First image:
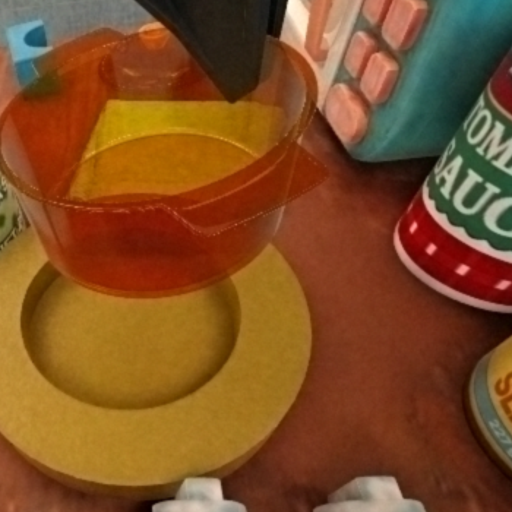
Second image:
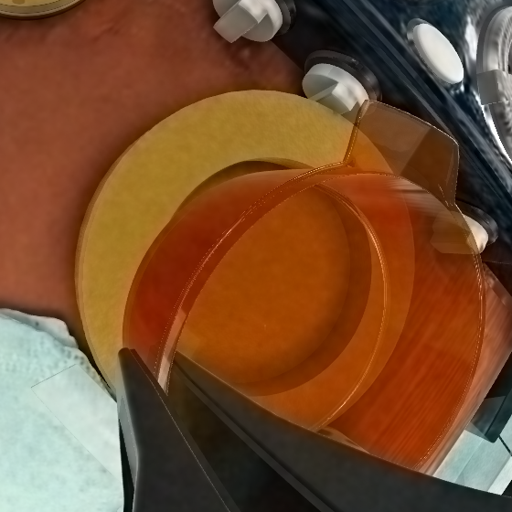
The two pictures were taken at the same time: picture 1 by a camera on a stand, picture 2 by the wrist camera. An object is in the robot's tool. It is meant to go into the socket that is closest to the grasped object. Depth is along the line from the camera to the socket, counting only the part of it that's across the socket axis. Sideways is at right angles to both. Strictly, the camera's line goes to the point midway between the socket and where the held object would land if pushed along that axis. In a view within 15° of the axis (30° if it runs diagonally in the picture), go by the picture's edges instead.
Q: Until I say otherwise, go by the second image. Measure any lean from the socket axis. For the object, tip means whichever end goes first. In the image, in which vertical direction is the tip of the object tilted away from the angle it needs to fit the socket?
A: Up
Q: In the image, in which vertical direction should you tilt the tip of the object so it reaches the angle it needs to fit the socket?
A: Down
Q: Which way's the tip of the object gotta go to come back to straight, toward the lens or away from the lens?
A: Away
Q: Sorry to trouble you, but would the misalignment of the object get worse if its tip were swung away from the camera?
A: No
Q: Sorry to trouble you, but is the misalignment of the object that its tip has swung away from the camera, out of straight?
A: No
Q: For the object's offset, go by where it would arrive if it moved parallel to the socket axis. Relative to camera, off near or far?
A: Near
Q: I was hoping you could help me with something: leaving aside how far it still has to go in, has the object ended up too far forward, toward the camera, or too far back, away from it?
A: forward
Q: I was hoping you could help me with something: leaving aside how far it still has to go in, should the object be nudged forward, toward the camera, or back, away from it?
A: back
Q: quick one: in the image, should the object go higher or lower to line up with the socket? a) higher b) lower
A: a
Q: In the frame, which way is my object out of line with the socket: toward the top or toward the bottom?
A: bottom
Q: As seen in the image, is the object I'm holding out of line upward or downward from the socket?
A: downward
